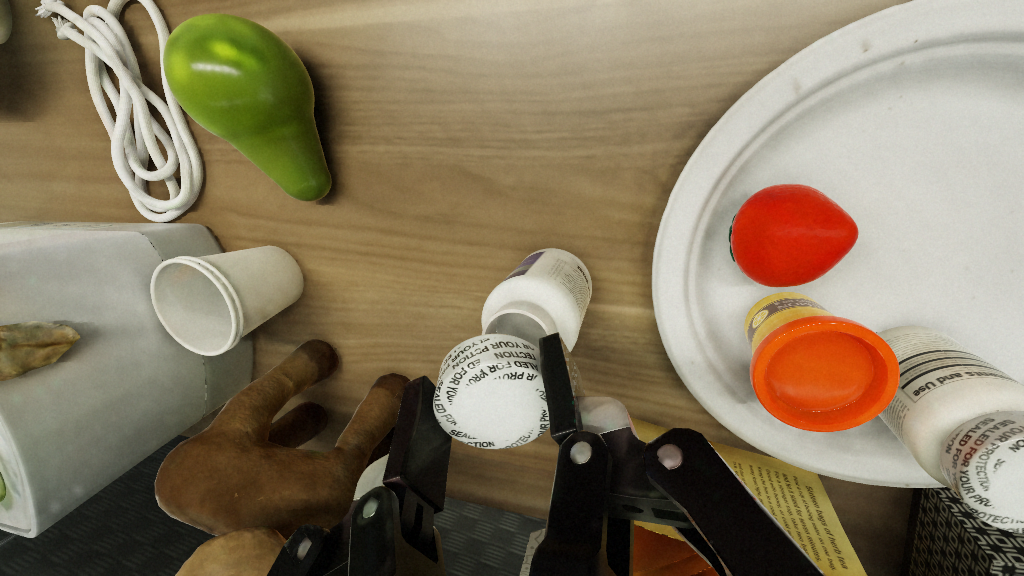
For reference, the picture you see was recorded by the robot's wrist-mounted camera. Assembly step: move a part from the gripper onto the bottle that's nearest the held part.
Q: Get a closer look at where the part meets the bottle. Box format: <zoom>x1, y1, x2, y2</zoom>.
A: <zoom>390, 240, 590, 440</zoom>
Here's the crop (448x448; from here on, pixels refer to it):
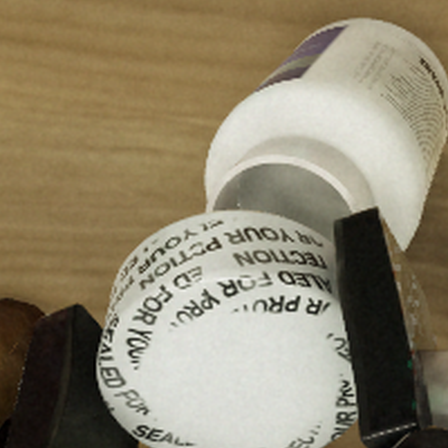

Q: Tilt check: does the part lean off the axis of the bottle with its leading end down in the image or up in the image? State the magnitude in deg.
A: 14° up

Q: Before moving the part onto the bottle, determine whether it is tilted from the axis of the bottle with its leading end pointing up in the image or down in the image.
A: up

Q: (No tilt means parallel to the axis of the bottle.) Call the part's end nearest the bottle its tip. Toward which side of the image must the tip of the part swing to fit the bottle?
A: Right

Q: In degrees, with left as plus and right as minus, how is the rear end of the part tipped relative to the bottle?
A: -17°

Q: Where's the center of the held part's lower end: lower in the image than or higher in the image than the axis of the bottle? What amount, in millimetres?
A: 4 mm higher
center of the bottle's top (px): (283, 233)
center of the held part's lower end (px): (235, 300)
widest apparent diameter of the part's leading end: 244 px
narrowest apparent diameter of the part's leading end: 180 px
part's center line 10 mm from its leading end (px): (234, 348)
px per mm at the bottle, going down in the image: 4.8
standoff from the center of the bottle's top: 33 mm
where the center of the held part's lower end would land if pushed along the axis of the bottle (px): (290, 214)
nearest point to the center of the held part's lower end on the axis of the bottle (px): (227, 322)
